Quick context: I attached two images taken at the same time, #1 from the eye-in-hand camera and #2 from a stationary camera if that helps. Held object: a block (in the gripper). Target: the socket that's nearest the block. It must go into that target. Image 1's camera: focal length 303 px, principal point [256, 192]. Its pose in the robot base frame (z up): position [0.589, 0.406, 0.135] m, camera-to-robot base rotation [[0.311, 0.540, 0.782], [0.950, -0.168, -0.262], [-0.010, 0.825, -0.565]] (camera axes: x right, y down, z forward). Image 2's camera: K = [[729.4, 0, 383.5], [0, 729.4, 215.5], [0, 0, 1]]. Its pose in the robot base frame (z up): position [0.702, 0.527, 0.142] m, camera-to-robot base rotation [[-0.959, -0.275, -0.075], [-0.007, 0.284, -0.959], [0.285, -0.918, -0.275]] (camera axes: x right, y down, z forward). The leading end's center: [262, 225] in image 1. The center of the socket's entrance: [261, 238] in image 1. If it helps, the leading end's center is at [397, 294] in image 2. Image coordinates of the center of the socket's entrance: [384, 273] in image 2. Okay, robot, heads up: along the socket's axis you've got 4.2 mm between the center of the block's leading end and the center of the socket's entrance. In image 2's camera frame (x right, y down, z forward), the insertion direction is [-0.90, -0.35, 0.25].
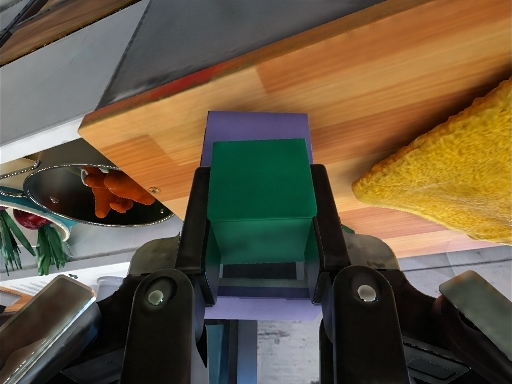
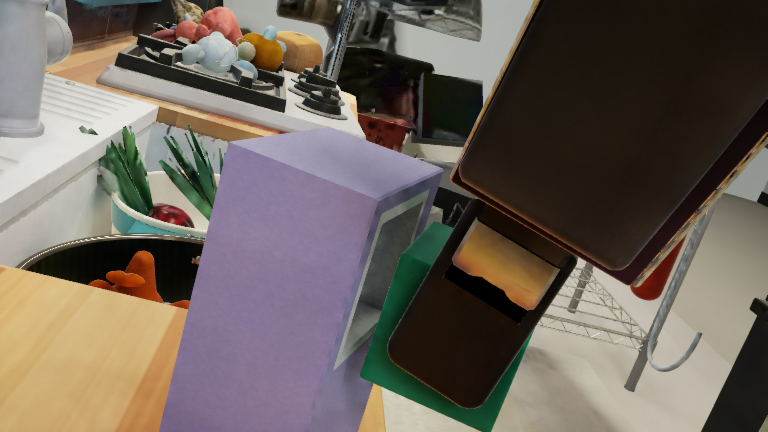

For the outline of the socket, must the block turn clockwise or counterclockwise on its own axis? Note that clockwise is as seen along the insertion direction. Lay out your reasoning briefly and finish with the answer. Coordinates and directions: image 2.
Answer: Across its leading end, its midline runs from [378, 350] to [418, 235]
Matched to the socket, that would run from [377, 350] to [418, 234]
So it's rolled about 2° counterclockwise
Answer: Clockwise

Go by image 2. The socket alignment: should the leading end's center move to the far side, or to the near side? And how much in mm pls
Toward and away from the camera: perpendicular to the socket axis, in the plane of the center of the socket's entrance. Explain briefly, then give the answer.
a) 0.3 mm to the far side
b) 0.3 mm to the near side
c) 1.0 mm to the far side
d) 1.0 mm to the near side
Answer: Image 2: leading end at [397, 294], socket at [384, 273]
Image 1: leading end at [262, 225], socket at [261, 238]
Let g be the gap along the axis, d the offset away from image 2's camera, and s the offset downward in image 2
s ≈ 3.1 mm
In image 2 it looks 4.3 mm out along the axis: 0.98 g + 0.22 d = 4.3
In image 1 it looks -0.1 mm across the axis (right is positive): -0.96 d + 0.29 s = -0.1
Solving: g = 4.2 mm, d = 1.0 mm
Answer: d

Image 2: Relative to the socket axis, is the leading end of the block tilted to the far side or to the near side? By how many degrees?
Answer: 4 degrees to the near side
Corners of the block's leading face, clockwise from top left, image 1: [223, 194], [298, 191], [307, 262], [220, 265]
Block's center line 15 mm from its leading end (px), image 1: [261, 202]
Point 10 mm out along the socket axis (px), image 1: [262, 226]
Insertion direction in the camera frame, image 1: [-0.02, 0.56, 0.82]
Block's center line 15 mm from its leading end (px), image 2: [460, 320]
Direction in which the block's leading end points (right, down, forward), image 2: [-0.91, -0.37, 0.19]
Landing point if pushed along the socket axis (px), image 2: [380, 286]
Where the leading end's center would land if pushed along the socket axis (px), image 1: [261, 230]

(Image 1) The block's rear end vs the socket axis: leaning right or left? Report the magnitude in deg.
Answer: 3 degrees left

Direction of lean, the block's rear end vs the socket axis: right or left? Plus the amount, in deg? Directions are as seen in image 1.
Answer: 3 degrees left
